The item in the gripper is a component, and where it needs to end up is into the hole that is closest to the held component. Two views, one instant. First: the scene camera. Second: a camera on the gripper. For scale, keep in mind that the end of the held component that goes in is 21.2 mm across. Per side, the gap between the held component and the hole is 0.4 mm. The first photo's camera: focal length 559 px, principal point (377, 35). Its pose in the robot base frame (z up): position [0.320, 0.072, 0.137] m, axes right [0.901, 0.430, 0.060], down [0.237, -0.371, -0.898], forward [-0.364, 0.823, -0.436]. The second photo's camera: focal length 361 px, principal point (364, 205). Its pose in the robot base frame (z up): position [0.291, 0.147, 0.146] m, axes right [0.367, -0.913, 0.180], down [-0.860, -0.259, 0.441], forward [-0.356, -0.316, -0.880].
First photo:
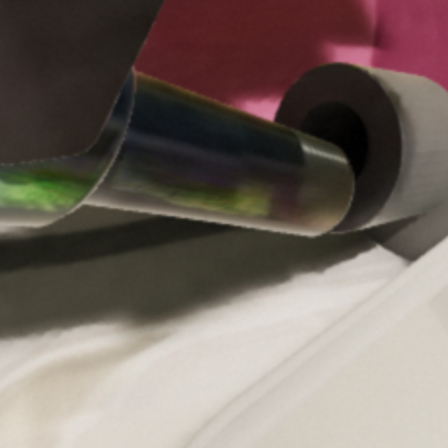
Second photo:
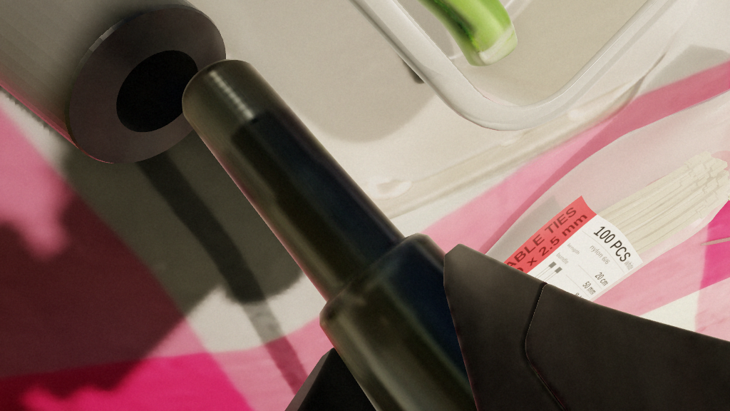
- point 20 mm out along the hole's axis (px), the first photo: (275, 147)
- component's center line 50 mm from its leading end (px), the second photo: (347, 247)
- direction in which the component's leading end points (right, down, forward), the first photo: [0.57, 0.37, 0.73]
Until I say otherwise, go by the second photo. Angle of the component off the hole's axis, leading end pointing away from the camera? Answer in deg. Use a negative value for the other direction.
8
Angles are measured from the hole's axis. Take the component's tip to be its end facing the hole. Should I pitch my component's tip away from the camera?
No.
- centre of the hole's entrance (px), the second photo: (161, 93)
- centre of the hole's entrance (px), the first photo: (330, 145)
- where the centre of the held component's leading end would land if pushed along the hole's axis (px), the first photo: (341, 185)
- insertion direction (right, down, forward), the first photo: [0.54, 0.14, 0.83]
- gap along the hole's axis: 8 mm
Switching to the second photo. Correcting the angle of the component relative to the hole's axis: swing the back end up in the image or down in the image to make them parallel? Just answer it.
up
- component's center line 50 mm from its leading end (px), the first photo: (124, 136)
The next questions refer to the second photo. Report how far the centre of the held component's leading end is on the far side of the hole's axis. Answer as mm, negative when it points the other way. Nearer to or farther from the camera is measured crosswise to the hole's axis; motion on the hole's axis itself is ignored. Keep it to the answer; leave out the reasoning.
5
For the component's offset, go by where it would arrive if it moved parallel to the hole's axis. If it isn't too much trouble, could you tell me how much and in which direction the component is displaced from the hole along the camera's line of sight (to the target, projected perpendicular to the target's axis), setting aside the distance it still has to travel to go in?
5 mm away from the camera
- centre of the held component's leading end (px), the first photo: (320, 188)
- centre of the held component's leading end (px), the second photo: (220, 92)
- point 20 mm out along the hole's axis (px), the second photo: (226, 144)
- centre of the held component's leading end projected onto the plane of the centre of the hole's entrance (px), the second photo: (195, 72)
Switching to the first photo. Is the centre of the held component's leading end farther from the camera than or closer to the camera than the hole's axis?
closer
